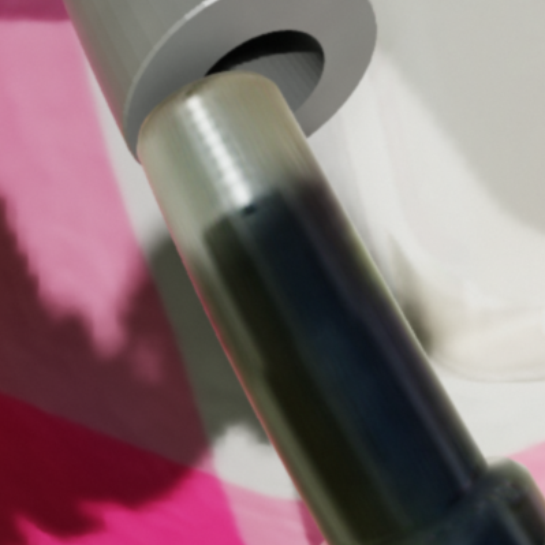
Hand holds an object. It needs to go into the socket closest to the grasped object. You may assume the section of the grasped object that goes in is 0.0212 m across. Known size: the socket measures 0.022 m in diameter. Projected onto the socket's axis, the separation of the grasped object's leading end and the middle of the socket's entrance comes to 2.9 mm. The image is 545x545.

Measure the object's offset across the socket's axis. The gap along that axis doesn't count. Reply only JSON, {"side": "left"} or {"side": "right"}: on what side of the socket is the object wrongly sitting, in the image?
{"side": "left"}

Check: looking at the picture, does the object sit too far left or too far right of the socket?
Too far left

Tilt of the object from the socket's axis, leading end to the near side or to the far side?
Near side

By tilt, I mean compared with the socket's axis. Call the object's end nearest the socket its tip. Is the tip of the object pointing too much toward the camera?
Yes

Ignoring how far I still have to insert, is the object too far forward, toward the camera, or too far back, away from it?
It's too far forward.

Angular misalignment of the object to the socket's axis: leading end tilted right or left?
Right

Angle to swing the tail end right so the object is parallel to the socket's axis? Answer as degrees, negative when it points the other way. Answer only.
5

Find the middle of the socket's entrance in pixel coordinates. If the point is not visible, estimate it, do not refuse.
[259, 89]

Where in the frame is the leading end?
[205, 116]

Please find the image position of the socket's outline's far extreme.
[278, 124]

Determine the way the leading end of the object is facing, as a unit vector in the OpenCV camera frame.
[-0.47, -0.87, 0.17]

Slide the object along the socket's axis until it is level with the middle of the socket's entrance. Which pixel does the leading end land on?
[196, 102]
